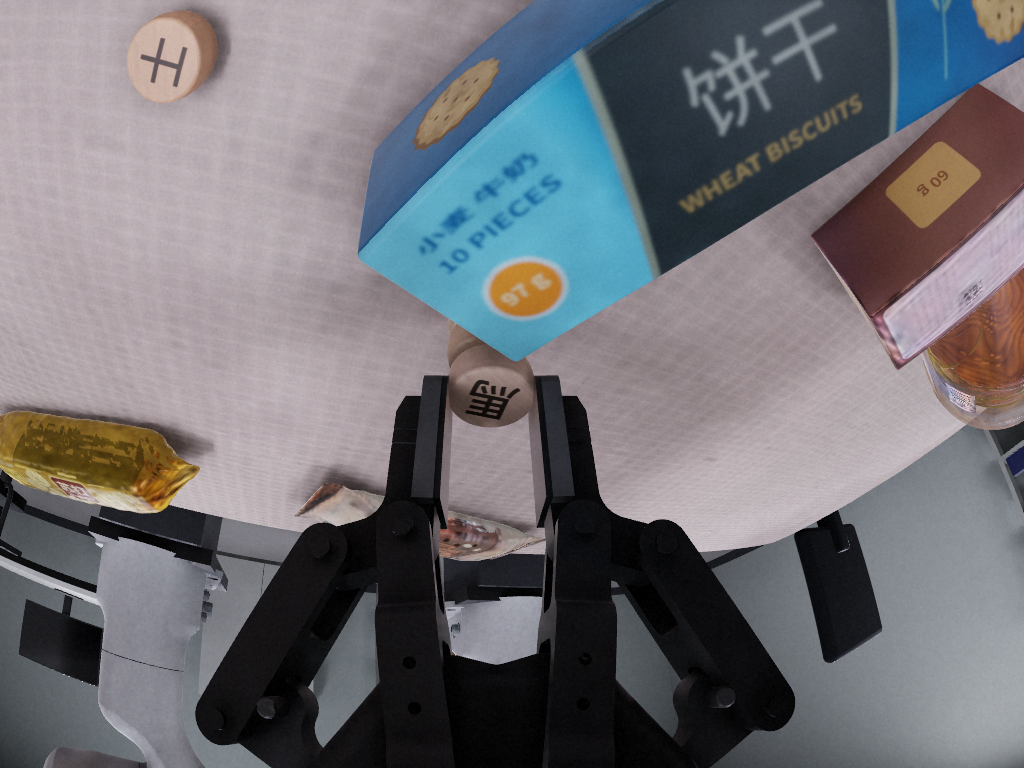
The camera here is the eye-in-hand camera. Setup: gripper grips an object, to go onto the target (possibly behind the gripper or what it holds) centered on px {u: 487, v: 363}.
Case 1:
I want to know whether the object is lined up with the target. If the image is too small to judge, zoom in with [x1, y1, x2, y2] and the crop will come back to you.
[410, 250, 590, 430]
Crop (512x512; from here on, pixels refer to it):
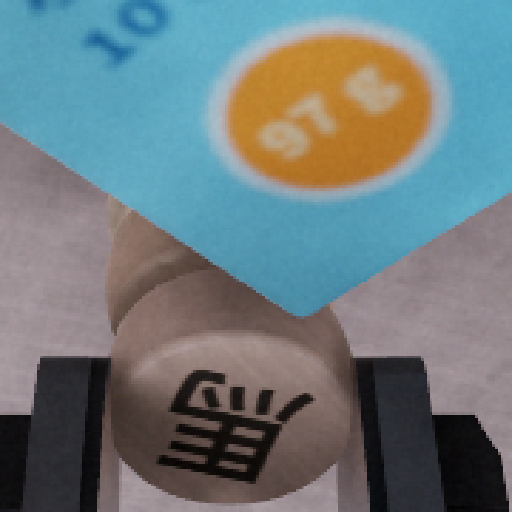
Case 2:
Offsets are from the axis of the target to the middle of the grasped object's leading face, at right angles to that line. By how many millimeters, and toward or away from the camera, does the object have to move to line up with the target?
2.6 mm away from the camera.
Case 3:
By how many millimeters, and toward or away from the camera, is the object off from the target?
2.6 mm toward the camera.
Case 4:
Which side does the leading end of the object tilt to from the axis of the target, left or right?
right
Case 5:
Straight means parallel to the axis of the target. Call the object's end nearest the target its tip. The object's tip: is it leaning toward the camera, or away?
away
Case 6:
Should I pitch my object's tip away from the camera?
No.
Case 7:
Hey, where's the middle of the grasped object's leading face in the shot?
[229, 355]
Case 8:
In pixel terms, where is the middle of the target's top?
[221, 322]
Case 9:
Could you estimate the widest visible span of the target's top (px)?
227
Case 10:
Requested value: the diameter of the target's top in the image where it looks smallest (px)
144
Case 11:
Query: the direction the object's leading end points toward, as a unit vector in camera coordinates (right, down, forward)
[-0.05, -0.69, 0.72]
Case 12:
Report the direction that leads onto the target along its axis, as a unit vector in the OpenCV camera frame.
[-0.07, -0.80, 0.59]
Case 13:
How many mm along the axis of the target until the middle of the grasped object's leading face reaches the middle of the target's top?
6.5 mm
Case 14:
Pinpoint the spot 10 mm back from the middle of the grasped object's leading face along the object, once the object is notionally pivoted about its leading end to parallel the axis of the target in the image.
[234, 435]
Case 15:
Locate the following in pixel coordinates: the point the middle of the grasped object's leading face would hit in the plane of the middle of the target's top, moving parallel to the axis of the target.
[227, 306]
